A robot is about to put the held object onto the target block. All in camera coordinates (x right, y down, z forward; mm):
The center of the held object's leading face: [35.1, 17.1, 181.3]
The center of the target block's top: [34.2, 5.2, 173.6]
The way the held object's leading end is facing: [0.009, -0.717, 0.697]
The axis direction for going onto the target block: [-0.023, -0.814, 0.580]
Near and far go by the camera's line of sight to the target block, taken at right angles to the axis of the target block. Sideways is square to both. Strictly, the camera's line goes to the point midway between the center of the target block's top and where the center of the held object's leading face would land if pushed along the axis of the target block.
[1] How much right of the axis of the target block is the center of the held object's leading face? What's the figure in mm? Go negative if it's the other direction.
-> -2.4
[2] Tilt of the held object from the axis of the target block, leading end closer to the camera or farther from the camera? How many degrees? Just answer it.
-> 9 degrees farther
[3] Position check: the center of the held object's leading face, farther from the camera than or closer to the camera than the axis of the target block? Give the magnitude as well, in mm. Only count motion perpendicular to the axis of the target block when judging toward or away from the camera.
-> 13.0 mm farther
